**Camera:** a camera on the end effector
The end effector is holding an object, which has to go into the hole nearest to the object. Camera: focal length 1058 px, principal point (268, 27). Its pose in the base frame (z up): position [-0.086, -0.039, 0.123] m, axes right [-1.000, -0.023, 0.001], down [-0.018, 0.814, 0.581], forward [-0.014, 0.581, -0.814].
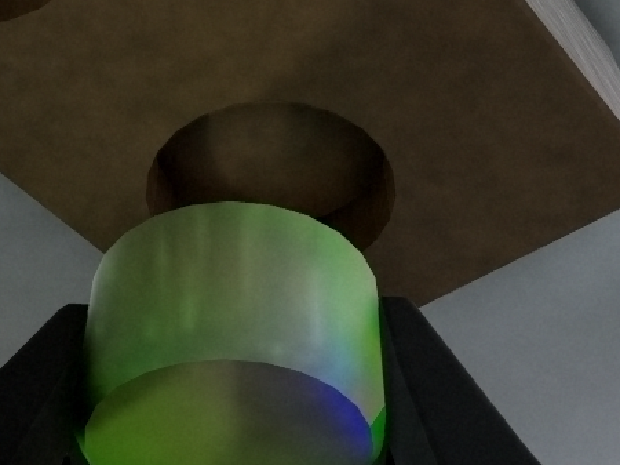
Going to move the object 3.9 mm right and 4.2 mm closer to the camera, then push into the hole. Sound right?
No. That move goes the wrong way. Move the object 3.9 mm right and 4.2 mm farther from the camera. Then guide it straight in.
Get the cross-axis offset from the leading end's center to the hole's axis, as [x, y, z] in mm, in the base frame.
[-3.9, 4.2, 0.0]
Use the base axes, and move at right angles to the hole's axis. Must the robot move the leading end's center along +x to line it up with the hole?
no
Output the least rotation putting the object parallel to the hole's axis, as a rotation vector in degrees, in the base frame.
[1, -1, 0]
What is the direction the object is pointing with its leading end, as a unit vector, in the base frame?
[-0.01, -0.01, -1.00]
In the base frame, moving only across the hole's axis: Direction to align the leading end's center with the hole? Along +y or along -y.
+y
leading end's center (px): (235, 302)
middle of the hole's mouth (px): (270, 197)
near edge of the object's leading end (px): (235, 201)
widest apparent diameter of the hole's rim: 251 px
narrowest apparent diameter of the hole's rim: 181 px
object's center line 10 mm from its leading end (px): (231, 384)
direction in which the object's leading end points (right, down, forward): [0.01, -0.59, 0.81]
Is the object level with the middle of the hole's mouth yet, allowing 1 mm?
no
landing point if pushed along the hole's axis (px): (239, 172)
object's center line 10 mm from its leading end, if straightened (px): (232, 383)
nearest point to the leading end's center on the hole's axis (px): (271, 328)
